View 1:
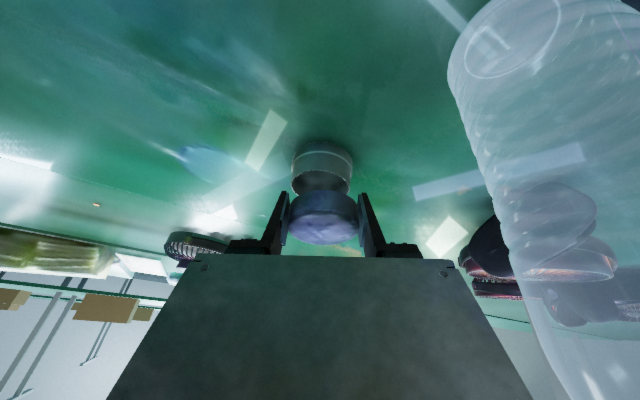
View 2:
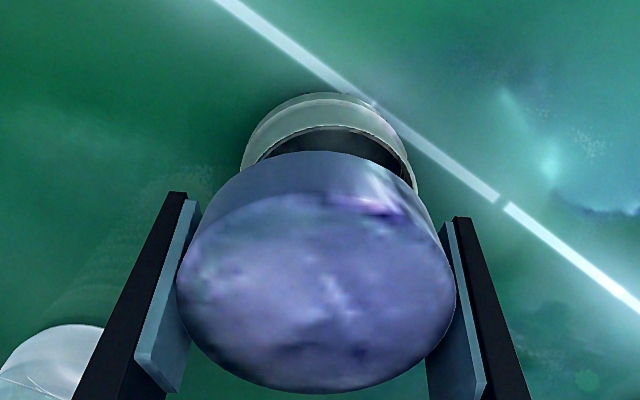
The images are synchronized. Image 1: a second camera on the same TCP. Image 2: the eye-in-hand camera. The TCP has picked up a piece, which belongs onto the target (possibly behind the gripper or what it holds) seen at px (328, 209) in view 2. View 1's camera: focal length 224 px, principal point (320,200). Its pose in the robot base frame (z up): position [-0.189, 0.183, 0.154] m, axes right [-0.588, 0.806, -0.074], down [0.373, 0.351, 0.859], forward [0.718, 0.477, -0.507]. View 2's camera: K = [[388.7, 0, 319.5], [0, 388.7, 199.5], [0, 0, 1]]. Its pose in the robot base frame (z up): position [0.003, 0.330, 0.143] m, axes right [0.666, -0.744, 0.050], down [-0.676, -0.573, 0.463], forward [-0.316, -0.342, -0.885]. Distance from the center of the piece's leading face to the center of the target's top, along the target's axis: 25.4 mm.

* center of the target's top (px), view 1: (320,187)
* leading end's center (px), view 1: (323,210)
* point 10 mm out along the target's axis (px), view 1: (319,196)
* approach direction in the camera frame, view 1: [0.07, -0.86, 0.51]
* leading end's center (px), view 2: (316,257)
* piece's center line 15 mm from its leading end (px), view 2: (315,299)
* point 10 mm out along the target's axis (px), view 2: (331,225)
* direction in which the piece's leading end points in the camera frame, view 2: [0.01, -0.54, 0.84]
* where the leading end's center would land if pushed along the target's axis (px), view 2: (313,210)
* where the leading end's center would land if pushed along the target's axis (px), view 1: (325,187)
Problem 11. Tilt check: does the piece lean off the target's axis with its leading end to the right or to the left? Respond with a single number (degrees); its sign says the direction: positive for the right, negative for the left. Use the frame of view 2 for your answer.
3.7
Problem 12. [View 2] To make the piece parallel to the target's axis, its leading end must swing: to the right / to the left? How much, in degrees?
left, 3.7°
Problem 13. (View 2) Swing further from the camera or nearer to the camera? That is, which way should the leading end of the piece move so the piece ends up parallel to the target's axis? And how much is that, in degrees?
further, 4.5°
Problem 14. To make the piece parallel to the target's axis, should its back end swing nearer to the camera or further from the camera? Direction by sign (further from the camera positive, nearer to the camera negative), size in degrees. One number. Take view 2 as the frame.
-4.5
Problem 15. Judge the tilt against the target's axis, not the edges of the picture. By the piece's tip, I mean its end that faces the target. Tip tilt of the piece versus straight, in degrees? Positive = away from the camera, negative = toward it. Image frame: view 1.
+5.2°
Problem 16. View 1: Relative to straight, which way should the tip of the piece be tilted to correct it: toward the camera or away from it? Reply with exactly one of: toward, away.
toward
